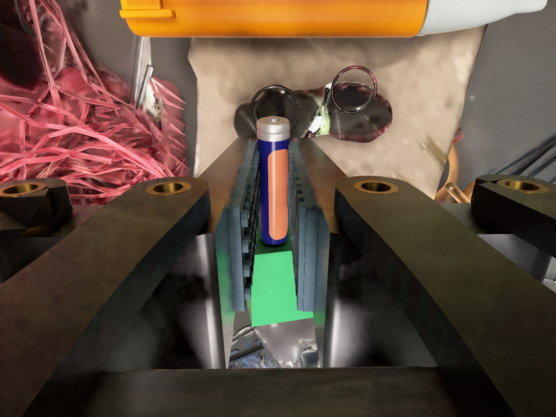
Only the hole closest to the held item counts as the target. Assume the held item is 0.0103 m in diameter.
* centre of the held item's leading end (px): x=274, y=237
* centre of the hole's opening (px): x=273, y=240
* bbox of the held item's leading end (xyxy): [260, 229, 288, 245]
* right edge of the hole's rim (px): x=288, y=240
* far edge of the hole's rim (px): x=273, y=233
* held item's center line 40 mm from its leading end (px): x=273, y=131
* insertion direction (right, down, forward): [0.01, 0.93, 0.37]
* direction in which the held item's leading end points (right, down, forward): [0.00, 0.87, 0.50]
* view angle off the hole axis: 63°
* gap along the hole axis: 2.4 mm
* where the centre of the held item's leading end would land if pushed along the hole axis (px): x=274, y=243
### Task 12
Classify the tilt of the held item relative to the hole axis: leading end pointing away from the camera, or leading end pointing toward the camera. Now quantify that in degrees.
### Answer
away, 8°
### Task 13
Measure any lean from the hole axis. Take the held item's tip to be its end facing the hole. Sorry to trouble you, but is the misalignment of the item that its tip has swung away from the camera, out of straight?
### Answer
Yes
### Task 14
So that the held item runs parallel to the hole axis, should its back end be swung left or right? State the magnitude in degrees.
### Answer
0°
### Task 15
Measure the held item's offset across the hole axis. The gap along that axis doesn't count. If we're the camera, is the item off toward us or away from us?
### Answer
toward us
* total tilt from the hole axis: 8°
